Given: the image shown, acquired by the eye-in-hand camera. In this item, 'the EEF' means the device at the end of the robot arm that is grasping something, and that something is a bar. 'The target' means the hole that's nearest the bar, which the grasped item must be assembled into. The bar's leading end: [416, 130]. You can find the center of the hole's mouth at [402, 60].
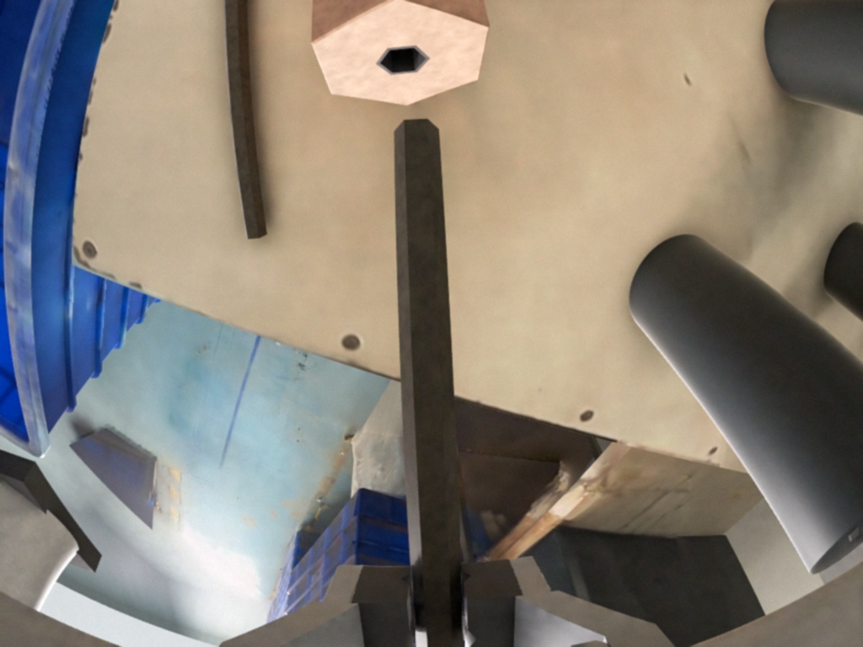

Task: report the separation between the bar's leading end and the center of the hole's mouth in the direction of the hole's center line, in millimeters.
24 mm
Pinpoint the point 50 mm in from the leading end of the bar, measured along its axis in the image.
[425, 353]
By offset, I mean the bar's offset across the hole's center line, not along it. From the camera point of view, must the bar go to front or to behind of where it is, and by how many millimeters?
To behind, 5 mm
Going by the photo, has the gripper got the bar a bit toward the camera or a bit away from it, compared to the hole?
A bit toward the camera, 5 mm.
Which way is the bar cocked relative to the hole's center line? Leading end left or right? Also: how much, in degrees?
right, 3°
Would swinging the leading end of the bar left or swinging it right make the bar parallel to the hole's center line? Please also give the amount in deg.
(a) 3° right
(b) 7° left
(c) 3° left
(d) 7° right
c
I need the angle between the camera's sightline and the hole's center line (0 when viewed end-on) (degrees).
53°
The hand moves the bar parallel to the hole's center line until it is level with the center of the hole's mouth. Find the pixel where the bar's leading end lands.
[407, 49]
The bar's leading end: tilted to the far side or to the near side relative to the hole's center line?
far side
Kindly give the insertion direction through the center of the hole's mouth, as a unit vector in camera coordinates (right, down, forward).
[-0.10, -0.99, 0.02]
